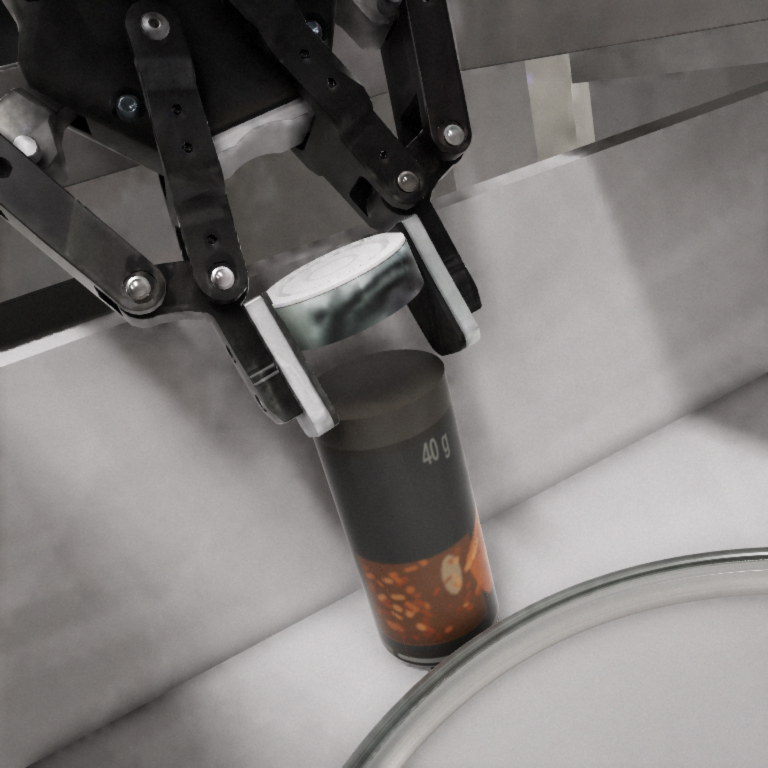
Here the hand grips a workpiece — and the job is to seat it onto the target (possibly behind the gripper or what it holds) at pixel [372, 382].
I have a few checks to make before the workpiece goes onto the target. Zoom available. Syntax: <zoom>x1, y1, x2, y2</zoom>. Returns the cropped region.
<zoom>180, 180, 500, 500</zoom>
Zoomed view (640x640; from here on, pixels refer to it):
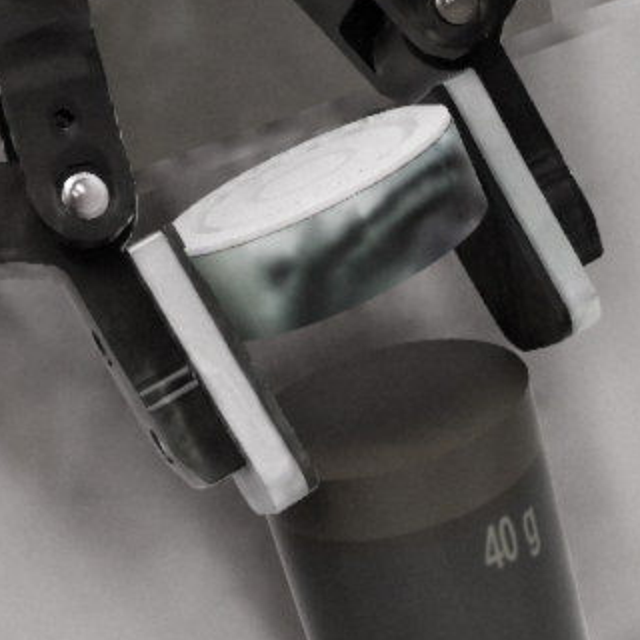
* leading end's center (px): [344, 262]
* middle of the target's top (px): [384, 404]
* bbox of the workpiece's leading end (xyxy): [205, 190, 487, 341]
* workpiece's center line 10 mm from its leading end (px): [312, 194]
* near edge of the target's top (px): [402, 468]
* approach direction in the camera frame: [0.24, 0.88, 0.42]
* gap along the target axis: 21.1 mm
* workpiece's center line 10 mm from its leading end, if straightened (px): [324, 190]
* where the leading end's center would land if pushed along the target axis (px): [384, 405]
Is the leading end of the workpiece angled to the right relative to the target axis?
yes
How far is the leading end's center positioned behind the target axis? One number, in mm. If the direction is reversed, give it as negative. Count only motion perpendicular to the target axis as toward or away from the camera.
-0.3
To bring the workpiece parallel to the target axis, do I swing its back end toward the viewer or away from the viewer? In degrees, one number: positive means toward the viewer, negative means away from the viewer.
+3.5
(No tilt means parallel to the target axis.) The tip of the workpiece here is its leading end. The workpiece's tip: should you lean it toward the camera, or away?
away
